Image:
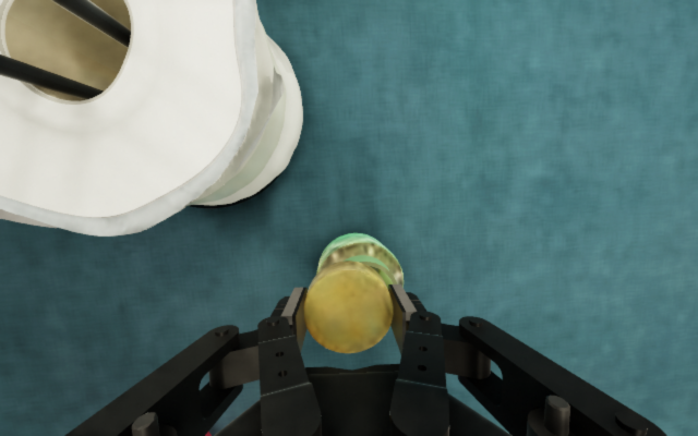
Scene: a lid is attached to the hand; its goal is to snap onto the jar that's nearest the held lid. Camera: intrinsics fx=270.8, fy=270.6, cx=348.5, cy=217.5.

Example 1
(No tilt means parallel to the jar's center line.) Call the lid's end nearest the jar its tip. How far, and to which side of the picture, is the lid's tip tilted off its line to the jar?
4° to the right
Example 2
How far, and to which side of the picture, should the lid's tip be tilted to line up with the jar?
4° to the left
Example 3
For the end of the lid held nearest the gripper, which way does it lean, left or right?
left
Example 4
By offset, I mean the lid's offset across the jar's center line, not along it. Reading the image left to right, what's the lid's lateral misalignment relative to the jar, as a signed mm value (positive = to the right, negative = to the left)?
-9.4 mm
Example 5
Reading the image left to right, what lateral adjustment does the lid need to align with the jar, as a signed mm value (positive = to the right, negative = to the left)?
+9.4 mm
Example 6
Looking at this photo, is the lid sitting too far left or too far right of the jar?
It's sitting too far left.
